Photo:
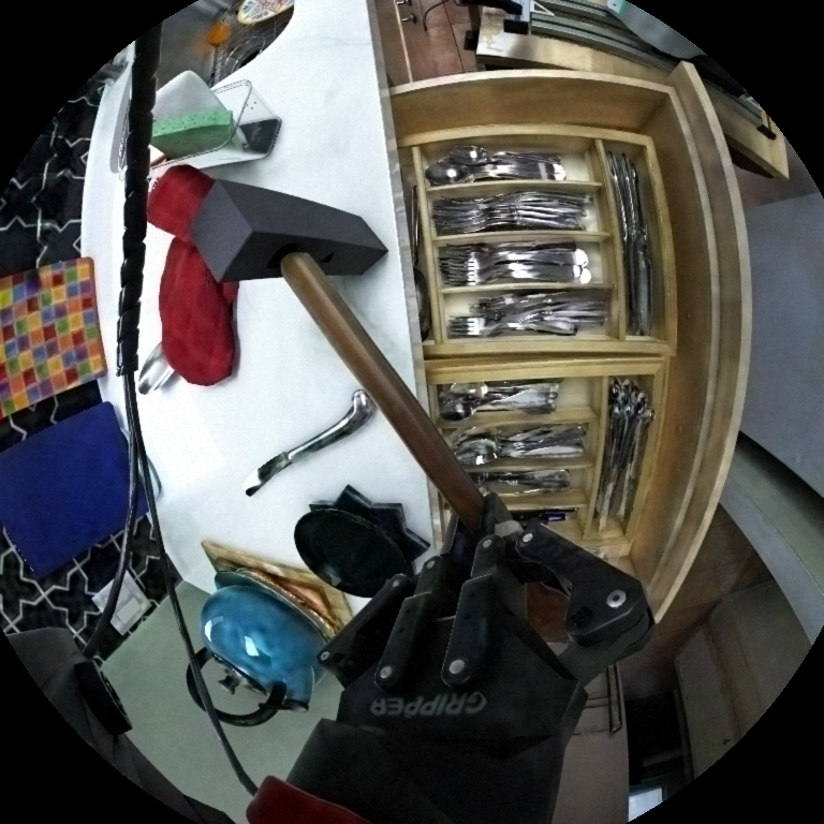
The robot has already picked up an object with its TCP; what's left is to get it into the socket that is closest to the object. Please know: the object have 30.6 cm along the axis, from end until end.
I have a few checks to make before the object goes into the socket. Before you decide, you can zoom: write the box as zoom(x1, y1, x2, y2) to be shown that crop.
zoom(240, 200, 370, 330)
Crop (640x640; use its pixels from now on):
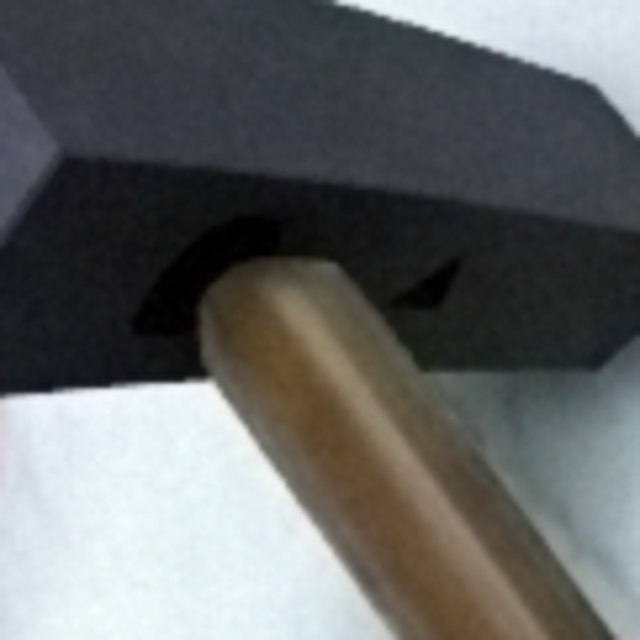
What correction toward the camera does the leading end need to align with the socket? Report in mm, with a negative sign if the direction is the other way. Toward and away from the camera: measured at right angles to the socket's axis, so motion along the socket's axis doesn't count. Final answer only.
2.6
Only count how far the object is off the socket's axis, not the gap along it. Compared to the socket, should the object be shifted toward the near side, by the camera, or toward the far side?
Toward the near side, 2.6 mm.
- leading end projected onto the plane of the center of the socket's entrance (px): (237, 270)
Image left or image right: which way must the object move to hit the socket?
Image left
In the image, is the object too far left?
No
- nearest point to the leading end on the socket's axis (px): (219, 296)
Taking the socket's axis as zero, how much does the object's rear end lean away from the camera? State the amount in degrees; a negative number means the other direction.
1
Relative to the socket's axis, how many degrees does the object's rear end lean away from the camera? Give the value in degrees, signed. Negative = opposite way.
1
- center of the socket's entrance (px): (206, 278)
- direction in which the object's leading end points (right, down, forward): [-0.58, -0.80, -0.16]
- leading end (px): (249, 288)
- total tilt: 1°
